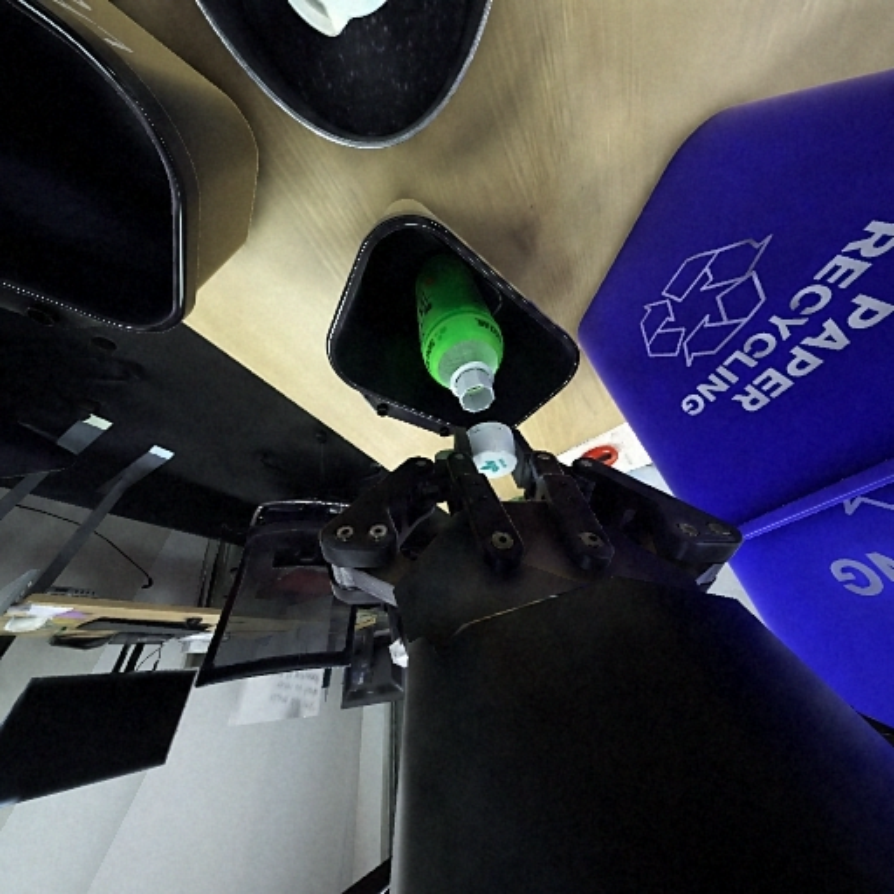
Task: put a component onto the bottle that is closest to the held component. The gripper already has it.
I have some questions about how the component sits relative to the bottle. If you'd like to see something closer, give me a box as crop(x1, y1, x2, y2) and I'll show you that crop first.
crop(420, 350, 600, 530)
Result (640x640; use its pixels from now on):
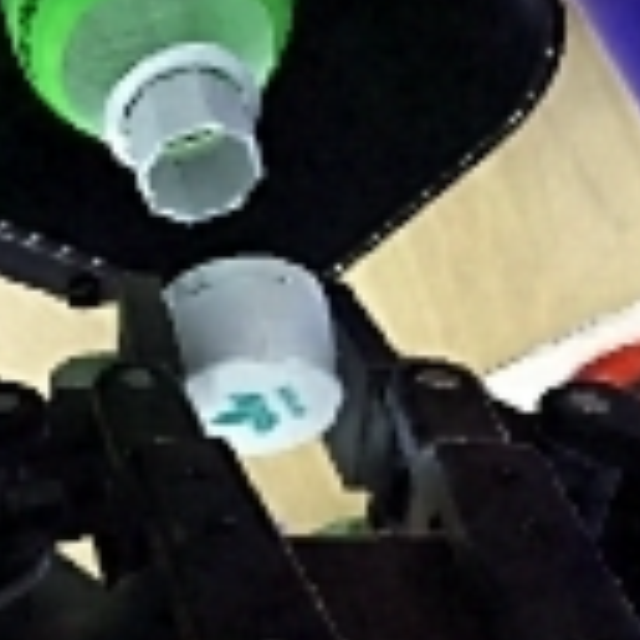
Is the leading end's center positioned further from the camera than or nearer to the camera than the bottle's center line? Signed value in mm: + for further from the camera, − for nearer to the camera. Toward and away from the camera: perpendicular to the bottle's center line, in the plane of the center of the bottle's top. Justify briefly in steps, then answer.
Leading end at [237, 311], bottle at [200, 175]
Gap along the axis ≈ 30.9 mm
Pushed straight on, it lands at [202, 195]
Its miss has a component of 20.3 px further from the camera
Scale that way ≈ 3.86 px/mm
Offset = 20.3 / 3.86 = 5.3 mm
Answer: 5.3
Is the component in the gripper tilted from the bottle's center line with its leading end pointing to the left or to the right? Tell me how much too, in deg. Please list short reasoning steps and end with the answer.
Leading end at [237, 311]
20 mm back along its center line: [251, 408]
If it were straight, that would be at [264, 403]
The difference has a component of 14.0 px to the left
At about 6.33 px/mm, that's 14.0 / 6.33 = 2.2 mm
Its back end leans asin(2.2 / 20) = 6° that way, so its leading end points to the right
Answer: Right, 6°
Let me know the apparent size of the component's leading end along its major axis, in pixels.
173 px
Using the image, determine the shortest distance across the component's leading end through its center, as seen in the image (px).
104 px
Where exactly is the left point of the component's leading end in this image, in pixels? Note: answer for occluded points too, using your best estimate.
[154, 328]
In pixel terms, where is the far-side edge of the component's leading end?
[252, 359]
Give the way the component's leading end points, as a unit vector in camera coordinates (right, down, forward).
[-0.02, -0.80, 0.60]
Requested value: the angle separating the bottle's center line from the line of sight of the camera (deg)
42°
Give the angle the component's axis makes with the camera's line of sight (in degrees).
52°
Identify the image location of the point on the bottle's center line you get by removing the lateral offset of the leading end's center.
[235, 291]
